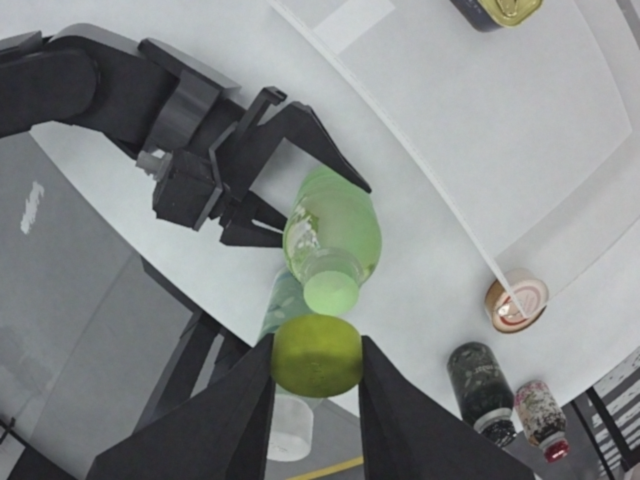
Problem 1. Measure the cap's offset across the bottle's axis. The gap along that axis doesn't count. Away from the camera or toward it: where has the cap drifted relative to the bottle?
Toward it
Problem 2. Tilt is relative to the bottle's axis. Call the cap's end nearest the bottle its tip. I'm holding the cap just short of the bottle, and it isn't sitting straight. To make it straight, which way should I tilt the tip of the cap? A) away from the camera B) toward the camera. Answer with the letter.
A
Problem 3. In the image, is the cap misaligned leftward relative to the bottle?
Yes
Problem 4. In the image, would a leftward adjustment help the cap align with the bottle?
No
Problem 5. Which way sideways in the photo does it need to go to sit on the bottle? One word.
right
